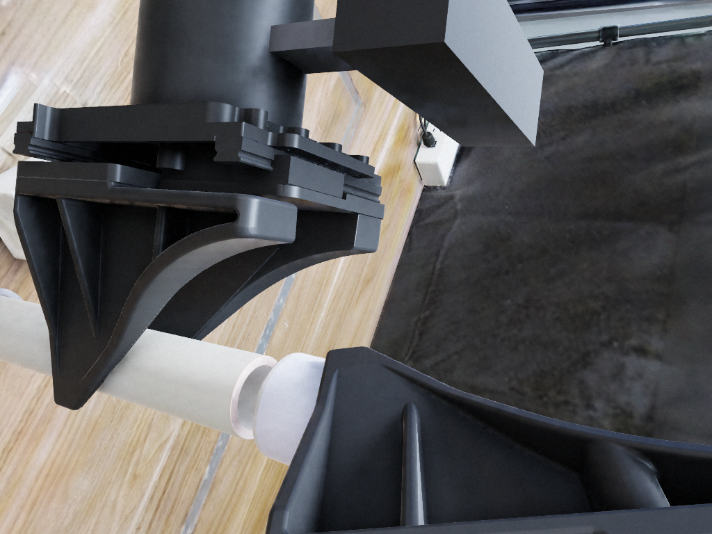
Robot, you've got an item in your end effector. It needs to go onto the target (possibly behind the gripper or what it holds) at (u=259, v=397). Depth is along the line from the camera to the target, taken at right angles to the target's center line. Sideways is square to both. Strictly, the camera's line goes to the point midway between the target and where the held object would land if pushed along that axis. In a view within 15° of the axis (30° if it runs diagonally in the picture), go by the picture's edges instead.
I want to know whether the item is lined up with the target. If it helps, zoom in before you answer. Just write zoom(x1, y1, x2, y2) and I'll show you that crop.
zoom(210, 340, 370, 500)
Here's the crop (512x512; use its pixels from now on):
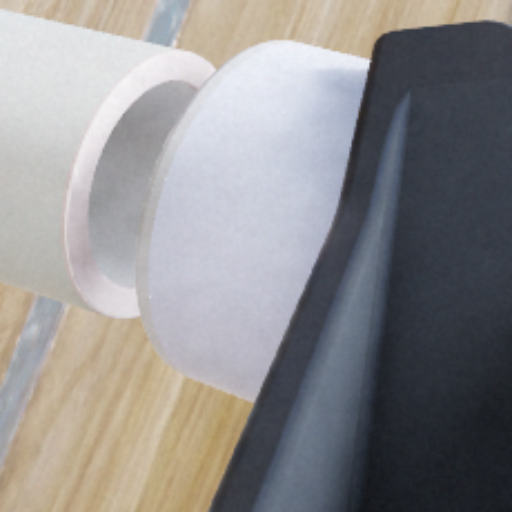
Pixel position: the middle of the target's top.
(158, 184)
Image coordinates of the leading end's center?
(244, 205)
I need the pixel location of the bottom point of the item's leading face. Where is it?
(190, 376)
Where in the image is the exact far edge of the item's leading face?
(328, 229)
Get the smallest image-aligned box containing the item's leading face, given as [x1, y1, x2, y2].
[130, 38, 341, 376]
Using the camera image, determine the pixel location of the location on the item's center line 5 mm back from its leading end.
(284, 218)
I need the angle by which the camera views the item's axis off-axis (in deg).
56.1°
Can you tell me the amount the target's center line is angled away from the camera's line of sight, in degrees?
54.7°
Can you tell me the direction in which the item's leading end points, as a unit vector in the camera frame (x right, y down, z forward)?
[-0.86, -0.12, 0.50]
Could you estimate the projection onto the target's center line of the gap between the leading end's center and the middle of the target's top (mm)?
8 mm
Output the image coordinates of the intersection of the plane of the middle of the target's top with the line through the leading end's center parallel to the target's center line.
(177, 187)
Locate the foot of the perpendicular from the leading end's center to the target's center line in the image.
(225, 202)
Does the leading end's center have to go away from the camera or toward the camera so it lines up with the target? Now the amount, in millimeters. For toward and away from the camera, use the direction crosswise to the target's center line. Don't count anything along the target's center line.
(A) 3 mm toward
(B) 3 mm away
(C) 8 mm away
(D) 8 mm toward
A
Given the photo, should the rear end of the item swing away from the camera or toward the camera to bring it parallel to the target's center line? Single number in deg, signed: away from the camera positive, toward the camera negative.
1.4
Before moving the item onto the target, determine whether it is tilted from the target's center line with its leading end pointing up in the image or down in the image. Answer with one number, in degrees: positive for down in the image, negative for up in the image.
-1.7
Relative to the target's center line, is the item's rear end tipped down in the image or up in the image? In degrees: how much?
Down, 1.7°
